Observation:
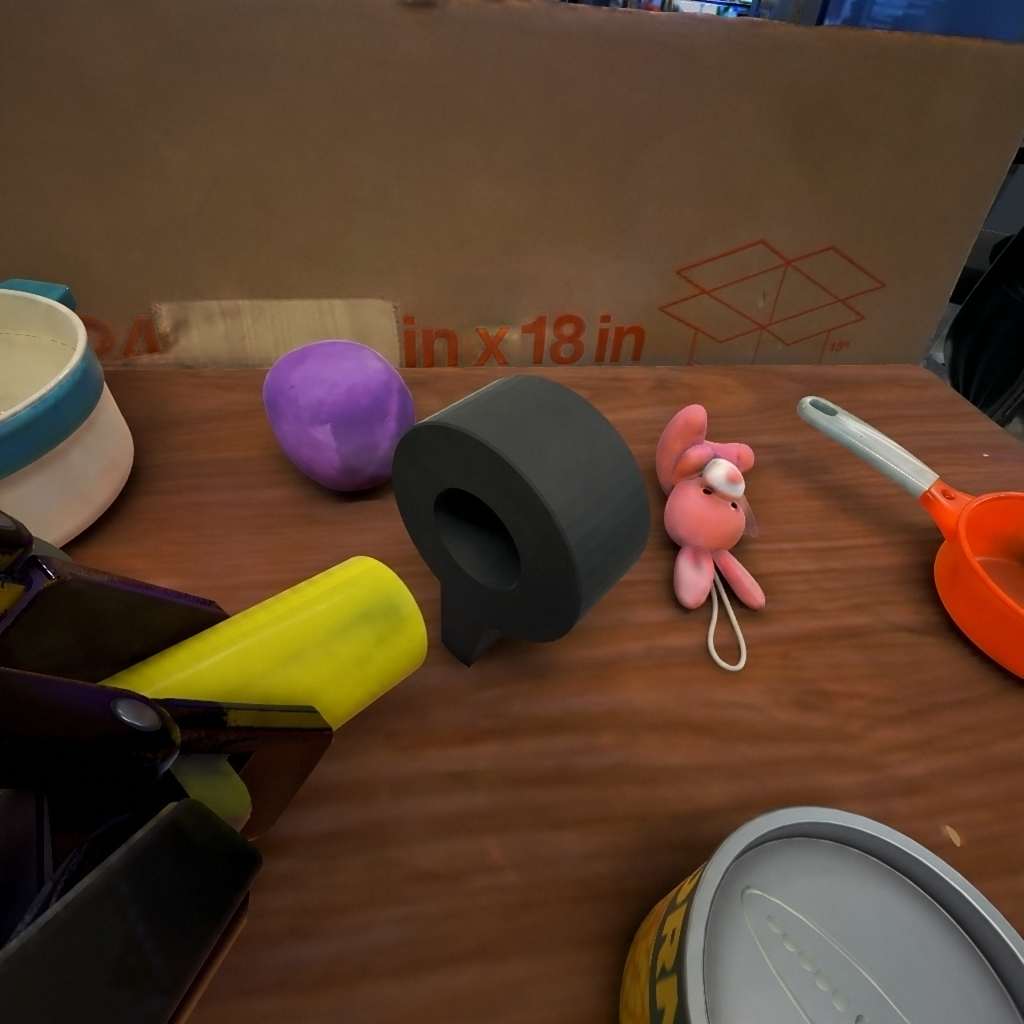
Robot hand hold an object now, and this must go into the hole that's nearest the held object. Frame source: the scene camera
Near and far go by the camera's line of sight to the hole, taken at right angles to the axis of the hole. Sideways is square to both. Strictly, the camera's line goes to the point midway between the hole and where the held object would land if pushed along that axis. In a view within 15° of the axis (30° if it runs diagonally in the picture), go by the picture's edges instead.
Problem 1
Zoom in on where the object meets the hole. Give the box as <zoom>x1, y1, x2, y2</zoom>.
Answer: <zoom>180, 380, 650, 850</zoom>
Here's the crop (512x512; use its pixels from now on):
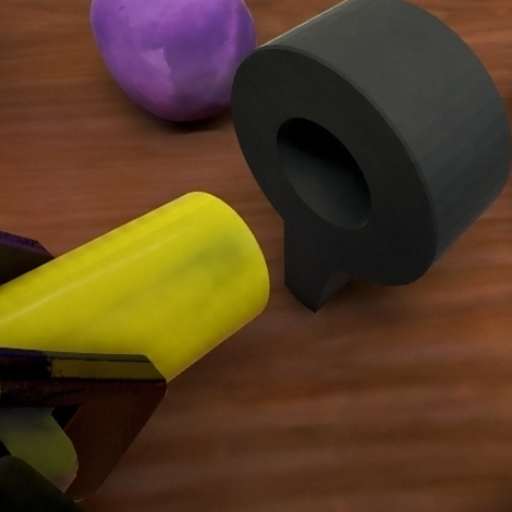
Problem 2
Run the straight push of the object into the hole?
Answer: No. Swing the object's back end 6° down in the image and 12° away from the camera, pivoting on its leading end. Shift the object 0.6 mm up in the image and 1.9 mm towards the camera. Then push it straight in.
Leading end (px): (220, 255)
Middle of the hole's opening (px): (321, 175)
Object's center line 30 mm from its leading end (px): (90, 334)
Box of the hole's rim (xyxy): [276, 117, 371, 229]
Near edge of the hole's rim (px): (350, 153)
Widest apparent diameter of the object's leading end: 140 px
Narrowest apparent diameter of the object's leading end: 73 px
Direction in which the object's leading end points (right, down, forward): [0.61, -0.34, 0.72]
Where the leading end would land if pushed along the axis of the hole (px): (320, 179)
